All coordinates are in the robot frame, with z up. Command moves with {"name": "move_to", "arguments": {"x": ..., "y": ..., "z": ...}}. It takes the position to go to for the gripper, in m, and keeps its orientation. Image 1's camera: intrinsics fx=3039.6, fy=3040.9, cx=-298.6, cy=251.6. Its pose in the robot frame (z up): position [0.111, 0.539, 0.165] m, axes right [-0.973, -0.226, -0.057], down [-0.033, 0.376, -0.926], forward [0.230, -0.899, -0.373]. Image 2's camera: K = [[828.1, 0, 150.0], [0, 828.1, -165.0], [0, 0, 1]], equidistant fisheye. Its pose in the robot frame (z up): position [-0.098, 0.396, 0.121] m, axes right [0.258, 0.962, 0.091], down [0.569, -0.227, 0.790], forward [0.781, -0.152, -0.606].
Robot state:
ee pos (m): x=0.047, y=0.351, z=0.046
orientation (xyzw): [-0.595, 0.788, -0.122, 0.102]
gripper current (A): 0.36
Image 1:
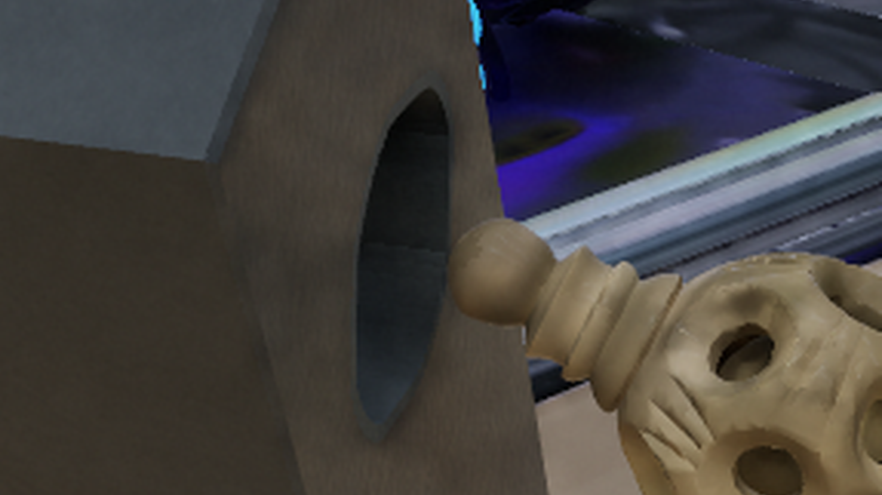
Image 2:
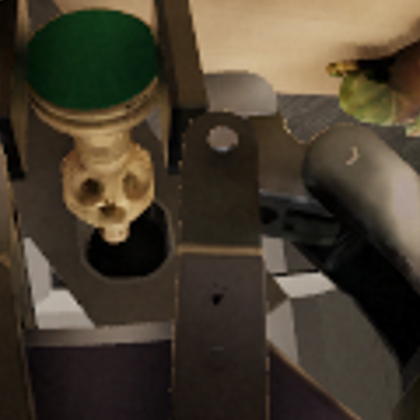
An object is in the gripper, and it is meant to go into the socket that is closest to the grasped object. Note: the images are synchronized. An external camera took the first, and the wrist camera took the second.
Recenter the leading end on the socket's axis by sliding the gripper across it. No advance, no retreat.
{"name": "move_to", "arguments": {"x": 0.048, "y": 0.353, "z": 0.046}}
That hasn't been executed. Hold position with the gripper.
{"name": "move_to", "arguments": {"x": 0.047, "y": 0.351, "z": 0.046}}
